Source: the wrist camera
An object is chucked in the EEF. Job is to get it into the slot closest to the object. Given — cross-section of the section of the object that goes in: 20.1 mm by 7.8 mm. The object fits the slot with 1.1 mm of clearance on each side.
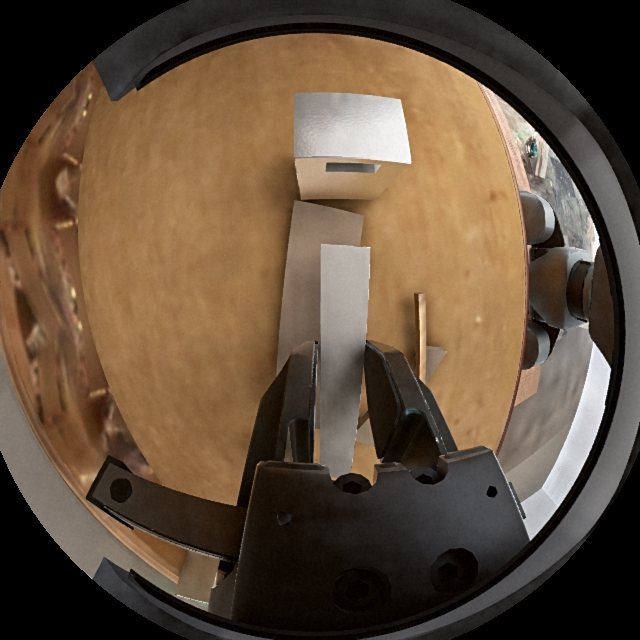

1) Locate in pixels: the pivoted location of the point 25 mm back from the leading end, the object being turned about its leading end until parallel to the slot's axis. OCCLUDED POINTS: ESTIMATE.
(347, 304)
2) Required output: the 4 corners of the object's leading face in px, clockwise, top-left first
(320, 244), (370, 245), (369, 247), (323, 245)
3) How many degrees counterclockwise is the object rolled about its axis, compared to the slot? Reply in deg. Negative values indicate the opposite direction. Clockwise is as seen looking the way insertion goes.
11
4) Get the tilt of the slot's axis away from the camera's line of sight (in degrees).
66
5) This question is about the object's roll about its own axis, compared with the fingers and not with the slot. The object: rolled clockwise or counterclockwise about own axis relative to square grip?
Counterclockwise
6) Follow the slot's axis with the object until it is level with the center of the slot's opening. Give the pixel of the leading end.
(342, 170)
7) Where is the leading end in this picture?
(346, 245)
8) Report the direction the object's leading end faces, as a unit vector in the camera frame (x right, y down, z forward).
[0.02, -0.97, -0.23]
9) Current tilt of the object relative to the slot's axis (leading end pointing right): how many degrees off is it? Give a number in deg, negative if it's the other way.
3
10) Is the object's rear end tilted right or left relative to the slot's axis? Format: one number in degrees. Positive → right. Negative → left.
-3
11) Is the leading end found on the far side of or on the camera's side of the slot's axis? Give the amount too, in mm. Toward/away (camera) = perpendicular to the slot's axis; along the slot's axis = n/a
2.6 mm to the far side
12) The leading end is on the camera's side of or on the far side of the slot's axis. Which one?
Far side
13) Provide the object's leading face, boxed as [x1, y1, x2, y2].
[320, 244, 370, 247]
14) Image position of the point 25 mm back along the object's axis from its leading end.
(343, 304)
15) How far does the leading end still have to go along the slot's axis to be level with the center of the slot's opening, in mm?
34.0 mm
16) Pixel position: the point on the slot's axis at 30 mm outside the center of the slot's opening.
(355, 235)
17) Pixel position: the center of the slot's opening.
(352, 167)
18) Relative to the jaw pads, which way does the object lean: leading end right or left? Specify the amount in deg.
1° right
